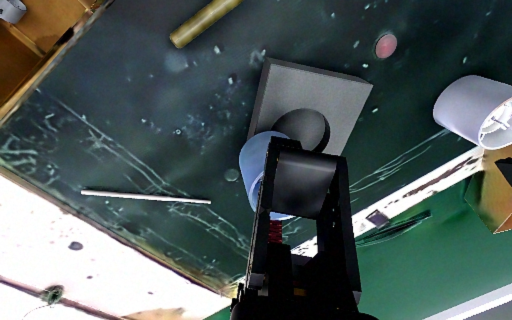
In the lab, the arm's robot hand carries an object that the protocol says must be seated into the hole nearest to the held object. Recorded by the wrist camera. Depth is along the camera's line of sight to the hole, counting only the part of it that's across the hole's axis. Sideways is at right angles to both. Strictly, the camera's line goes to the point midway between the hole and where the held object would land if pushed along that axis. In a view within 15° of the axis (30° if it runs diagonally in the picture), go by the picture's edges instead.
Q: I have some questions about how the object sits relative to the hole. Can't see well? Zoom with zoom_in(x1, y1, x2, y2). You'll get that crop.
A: zoom_in(150, 50, 380, 280)
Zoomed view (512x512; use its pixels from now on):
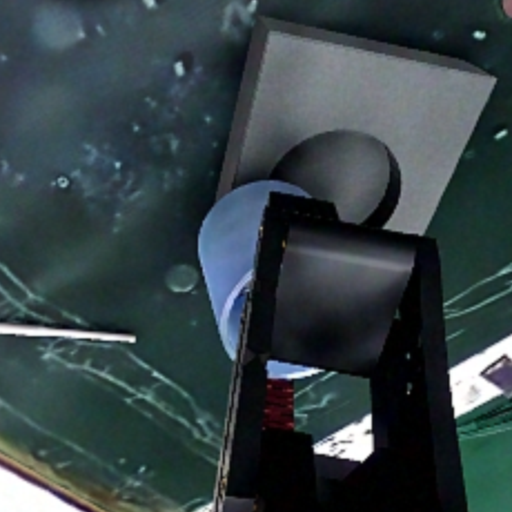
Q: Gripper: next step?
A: Tilt the object's tail end 6° left, pivoting on its leading end. Shift the object 35 mm right and 3 mm toward the camera. Then push it straight in.
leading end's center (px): [261, 240]
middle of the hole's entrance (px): [332, 197]
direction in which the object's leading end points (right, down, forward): [-0.21, -0.49, 0.85]
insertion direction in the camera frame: [-0.12, -0.55, 0.83]
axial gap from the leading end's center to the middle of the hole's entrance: 4 mm
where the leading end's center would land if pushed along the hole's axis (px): [260, 235]
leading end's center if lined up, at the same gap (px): [335, 201]
